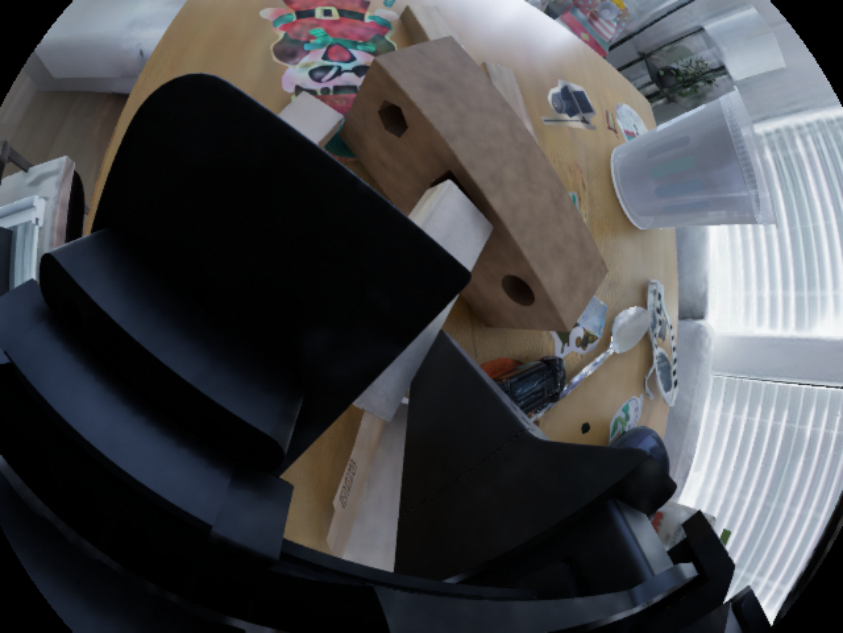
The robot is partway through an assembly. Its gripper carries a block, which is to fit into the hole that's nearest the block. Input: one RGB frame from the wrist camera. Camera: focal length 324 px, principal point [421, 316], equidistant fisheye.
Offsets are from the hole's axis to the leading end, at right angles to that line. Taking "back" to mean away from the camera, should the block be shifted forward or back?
back
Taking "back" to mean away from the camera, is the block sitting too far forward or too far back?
too far forward
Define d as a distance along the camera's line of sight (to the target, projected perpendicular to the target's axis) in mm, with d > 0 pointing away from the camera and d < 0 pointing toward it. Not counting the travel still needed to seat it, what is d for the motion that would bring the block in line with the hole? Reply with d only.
5
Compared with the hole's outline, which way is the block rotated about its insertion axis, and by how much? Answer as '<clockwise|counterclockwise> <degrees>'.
clockwise 8
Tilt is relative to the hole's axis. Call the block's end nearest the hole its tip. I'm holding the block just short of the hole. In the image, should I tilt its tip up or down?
Down
